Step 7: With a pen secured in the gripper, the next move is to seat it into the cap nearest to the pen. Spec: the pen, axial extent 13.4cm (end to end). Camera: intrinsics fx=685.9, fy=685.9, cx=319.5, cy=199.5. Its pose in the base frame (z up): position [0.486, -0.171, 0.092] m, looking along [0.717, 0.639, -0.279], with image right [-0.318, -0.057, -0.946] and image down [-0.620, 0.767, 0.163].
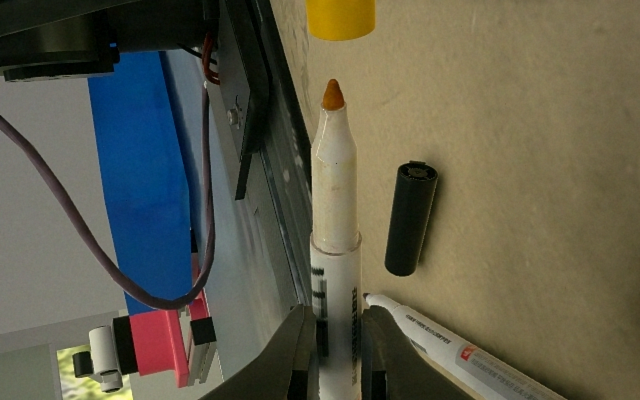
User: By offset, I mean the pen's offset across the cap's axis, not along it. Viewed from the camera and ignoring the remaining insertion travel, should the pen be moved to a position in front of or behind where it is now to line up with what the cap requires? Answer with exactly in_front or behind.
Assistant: behind
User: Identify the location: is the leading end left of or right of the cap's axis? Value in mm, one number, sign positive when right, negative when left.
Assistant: -2.0
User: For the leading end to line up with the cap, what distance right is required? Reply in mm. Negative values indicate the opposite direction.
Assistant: 2.0
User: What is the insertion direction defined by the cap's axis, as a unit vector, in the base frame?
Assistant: [0.11, -0.99, 0.11]
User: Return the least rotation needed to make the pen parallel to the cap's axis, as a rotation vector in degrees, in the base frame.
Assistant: [-2, 0, 4]
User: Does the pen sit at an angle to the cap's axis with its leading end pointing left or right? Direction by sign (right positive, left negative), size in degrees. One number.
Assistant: 3
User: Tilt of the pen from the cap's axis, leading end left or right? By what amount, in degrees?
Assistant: 3 deg right
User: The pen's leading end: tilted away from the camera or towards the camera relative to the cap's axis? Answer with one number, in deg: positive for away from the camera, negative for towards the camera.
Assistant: -3
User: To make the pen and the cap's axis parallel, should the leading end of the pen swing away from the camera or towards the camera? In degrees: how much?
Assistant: 3 deg away
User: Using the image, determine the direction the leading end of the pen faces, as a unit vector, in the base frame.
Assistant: [0.04, -1.00, 0.08]
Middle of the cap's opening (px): x=342, y=27
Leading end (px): x=333, y=79
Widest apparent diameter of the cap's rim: 58 px
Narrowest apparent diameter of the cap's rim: 22 px
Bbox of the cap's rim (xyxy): [313, 16, 371, 39]
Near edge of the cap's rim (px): x=343, y=39
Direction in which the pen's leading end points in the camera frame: [-0.03, -0.78, -0.63]
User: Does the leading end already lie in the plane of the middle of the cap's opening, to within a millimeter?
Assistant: No
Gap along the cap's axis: 6.0 mm
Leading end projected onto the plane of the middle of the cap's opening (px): x=330, y=44
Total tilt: 4 deg
